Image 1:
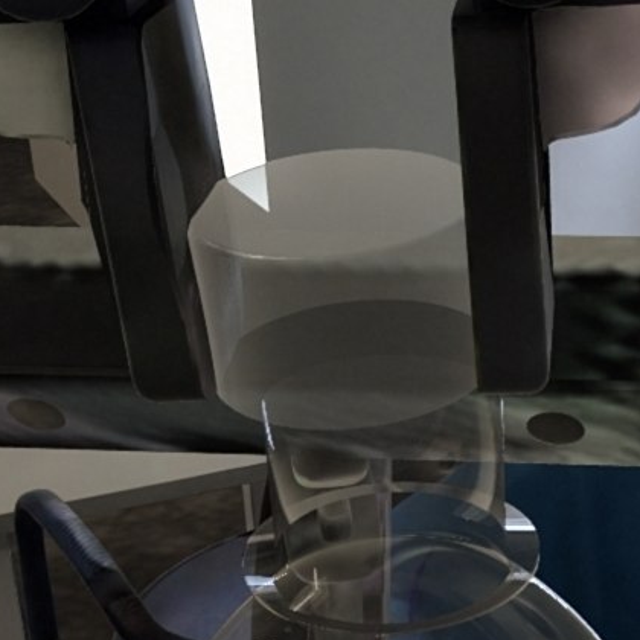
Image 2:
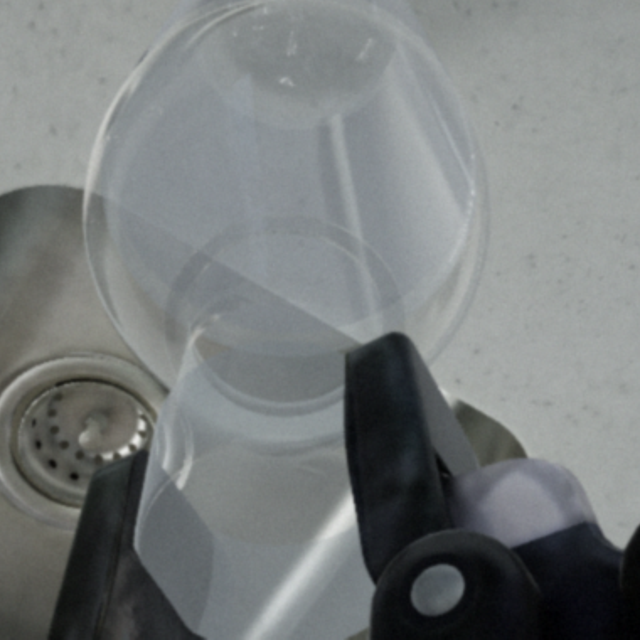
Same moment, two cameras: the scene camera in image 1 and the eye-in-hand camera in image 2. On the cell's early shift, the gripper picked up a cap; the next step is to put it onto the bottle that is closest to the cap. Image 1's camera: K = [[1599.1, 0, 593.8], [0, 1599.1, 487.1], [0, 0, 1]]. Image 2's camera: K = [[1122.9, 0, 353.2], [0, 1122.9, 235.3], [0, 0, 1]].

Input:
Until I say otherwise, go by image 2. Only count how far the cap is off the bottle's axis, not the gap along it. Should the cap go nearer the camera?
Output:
Yes
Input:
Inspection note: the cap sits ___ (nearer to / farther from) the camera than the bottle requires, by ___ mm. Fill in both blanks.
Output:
Farther from, 4 mm
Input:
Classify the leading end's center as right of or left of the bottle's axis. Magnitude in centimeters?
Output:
0.0 cm
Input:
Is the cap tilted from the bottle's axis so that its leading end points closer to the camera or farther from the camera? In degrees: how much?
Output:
6° closer
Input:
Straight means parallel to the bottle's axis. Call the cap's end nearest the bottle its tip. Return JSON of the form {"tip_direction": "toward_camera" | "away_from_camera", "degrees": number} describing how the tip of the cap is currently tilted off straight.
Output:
{"tip_direction": "toward_camera", "degrees": 6}
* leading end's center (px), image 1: [357, 359]
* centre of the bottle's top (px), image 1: [391, 542]
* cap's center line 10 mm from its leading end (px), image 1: [345, 271]
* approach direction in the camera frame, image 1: [0.00, 0.90, 0.44]
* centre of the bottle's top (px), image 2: [285, 333]
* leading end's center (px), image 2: [280, 448]
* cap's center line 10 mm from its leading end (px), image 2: [278, 504]
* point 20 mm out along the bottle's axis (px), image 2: [282, 406]
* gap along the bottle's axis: 2.3 cm
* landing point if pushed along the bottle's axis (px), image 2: [283, 358]
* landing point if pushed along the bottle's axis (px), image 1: [370, 556]
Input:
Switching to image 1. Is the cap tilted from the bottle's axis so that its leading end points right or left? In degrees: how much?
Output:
3° right
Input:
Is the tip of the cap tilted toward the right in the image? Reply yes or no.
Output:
yes
